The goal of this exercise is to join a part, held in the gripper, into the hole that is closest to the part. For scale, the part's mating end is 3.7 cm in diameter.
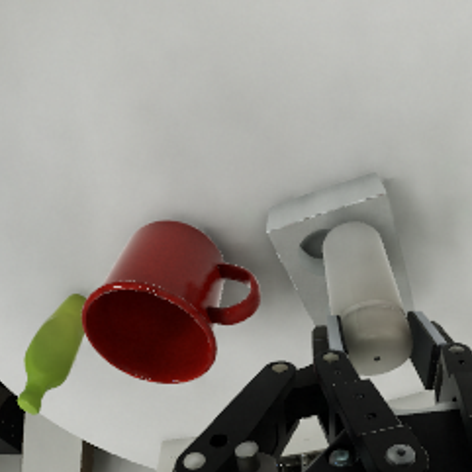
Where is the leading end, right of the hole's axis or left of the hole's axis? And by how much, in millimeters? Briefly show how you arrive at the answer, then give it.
Leading end at (351, 244), hole at (327, 253)
Gap along the axis ≈ 1.7 mm
Pushed straight in, it lands at (351, 242)
Its miss has a component of 25.5 px right
Scale that way ≈ 1.57 px/mm
Offset = 25.5 / 1.57 = 16.2 mm
Answer: 16.2 mm right
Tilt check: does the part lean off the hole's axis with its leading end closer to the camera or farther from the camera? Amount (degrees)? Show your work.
Leading end at (351, 244)
50 mm back along its center line: (364, 302)
If it were straight, that would be at (363, 297)
The difference has a component of 5.1 px farther from the camera
At about 1.39 px/mm, that's 5.1 / 1.39 = 3.7 mm
Its tail end leans asin(3.7 / 50) = 4° that way, so its leading end points closer to the camera
Answer: 4° closer
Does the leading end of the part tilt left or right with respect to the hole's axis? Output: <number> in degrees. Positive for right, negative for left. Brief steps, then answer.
Leading end at (351, 244)
50 mm back along its center line: (364, 302)
If it were straight, that would be at (363, 297)
The difference has a component of 0.7 px right
At about 1.9 px/mm, that's 0.7 / 1.9 = 0.4 mm
Its tail end leans asin(0.4 / 50) = 0° that way
Answer: 0
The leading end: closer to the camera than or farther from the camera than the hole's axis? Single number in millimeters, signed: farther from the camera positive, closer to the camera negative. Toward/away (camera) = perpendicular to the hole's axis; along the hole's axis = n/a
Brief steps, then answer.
Leading end at (351, 244), hole at (327, 253)
Gap along the axis ≈ 1.7 mm
Pushed straight in, it lands at (351, 242)
Its miss has a component of 6.6 px closer to the camera
Scale that way ≈ 1.29 px/mm
Offset = 6.6 / 1.29 = 5.1 mm
Answer: -5.1
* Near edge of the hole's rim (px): (322, 229)
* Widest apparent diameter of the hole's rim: 59 px
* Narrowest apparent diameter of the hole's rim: 48 px
